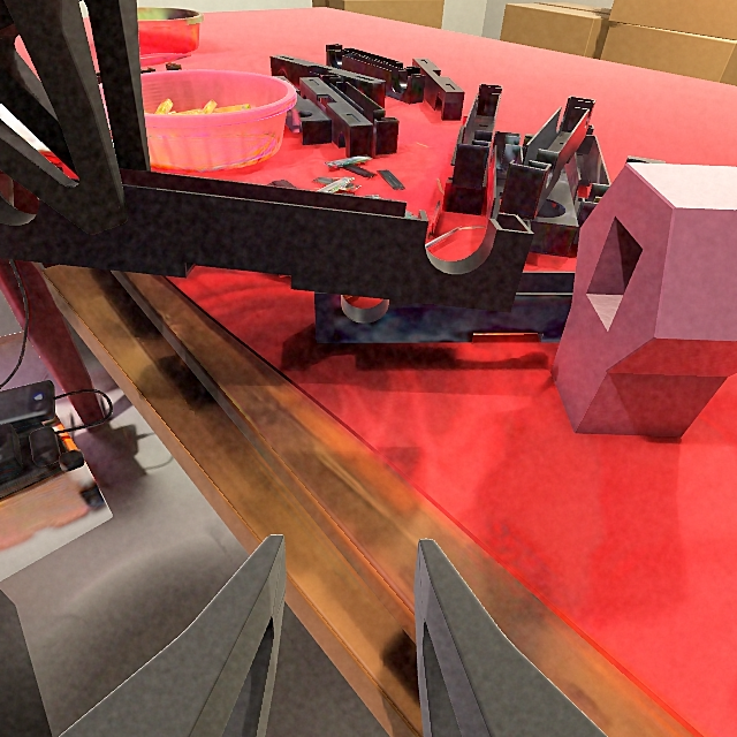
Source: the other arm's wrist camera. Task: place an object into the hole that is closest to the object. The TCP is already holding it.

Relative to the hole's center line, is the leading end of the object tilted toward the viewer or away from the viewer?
away
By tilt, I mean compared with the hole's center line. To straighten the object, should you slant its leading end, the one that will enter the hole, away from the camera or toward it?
toward
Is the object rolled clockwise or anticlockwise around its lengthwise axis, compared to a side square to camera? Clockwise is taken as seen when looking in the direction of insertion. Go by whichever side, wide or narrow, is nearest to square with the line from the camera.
clockwise
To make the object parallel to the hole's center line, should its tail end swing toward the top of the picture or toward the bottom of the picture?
down
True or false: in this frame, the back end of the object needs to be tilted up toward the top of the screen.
False
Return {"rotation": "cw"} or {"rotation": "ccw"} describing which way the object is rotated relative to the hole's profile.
{"rotation": "ccw"}
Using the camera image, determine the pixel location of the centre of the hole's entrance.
(611, 274)
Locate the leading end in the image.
(514, 263)
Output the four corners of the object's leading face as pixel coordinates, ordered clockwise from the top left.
(517, 215), (534, 233), (510, 312), (497, 288)
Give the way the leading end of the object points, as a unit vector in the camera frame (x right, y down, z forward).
[0.99, 0.10, 0.07]
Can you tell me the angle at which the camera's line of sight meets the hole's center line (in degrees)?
64 deg
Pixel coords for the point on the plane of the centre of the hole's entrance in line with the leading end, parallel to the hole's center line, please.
(613, 267)
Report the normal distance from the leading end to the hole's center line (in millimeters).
2.5 mm
